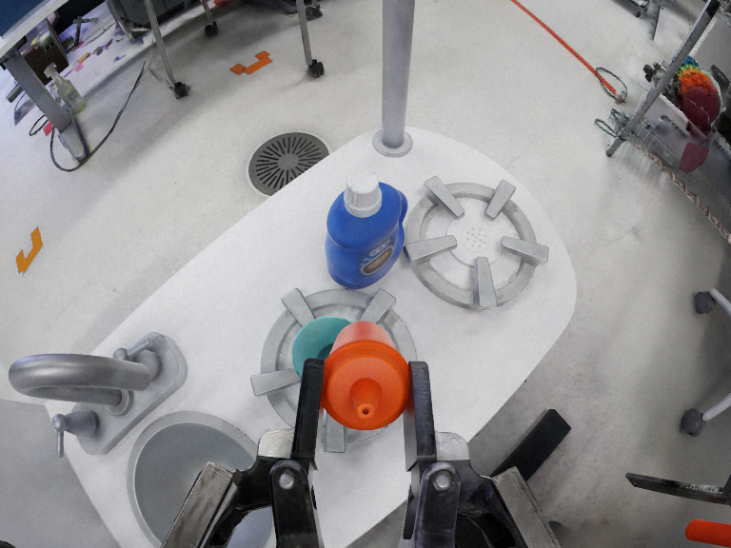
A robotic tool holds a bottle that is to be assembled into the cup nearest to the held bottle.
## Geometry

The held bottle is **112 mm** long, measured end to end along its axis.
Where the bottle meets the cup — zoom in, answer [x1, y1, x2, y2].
[240, 170, 520, 450]
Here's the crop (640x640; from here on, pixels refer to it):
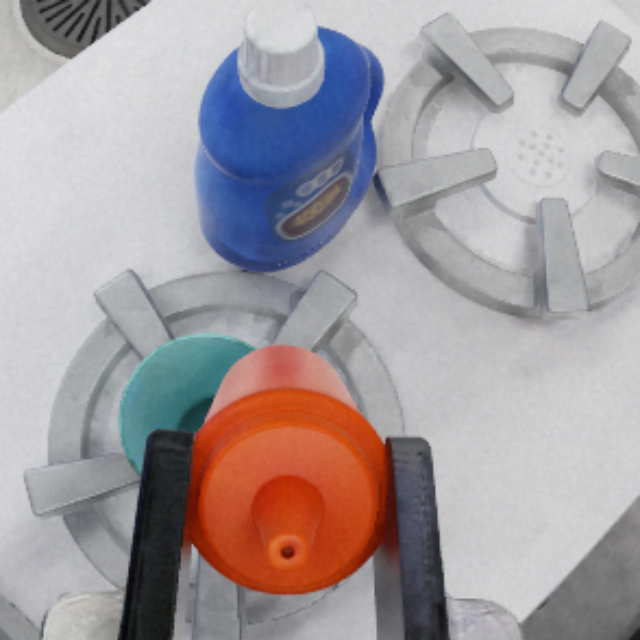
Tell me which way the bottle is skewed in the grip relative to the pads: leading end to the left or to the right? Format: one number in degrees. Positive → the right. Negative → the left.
2
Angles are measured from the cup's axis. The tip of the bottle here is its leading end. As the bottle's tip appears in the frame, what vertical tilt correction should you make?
Tip tilted down
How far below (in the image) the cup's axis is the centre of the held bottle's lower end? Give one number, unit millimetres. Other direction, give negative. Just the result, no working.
-1.3
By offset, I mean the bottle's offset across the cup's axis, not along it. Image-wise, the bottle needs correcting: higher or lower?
Lower
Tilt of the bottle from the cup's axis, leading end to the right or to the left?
left
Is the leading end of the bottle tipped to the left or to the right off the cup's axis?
left
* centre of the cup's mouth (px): (205, 418)
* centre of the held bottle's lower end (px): (282, 409)
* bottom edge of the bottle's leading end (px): (281, 473)
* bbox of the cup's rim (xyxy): [123, 337, 289, 501]
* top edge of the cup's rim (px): (207, 336)
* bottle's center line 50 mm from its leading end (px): (284, 449)
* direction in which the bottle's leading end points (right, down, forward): [-0.02, 0.05, 1.00]
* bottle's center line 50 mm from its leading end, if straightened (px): (277, 373)
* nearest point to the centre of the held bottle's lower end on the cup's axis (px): (202, 414)
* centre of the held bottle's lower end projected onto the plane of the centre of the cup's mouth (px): (282, 414)
